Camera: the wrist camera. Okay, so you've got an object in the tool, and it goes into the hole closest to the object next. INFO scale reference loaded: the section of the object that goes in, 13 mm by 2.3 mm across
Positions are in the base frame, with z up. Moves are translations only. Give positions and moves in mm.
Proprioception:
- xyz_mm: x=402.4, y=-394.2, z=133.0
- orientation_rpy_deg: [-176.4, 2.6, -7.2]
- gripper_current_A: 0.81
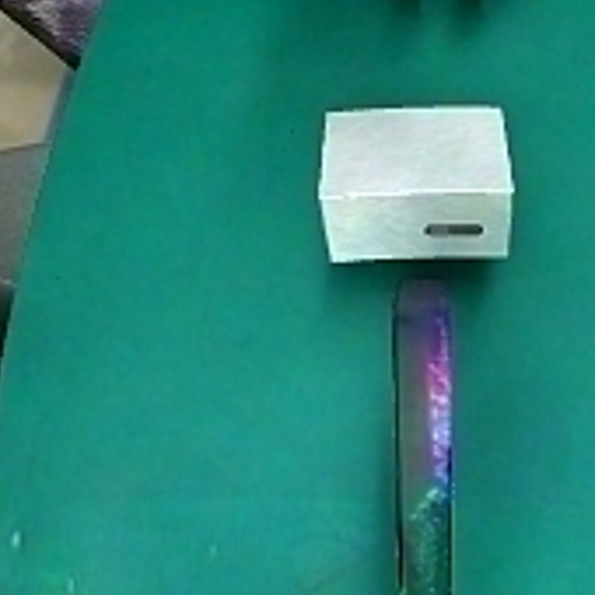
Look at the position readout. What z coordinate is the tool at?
133.0
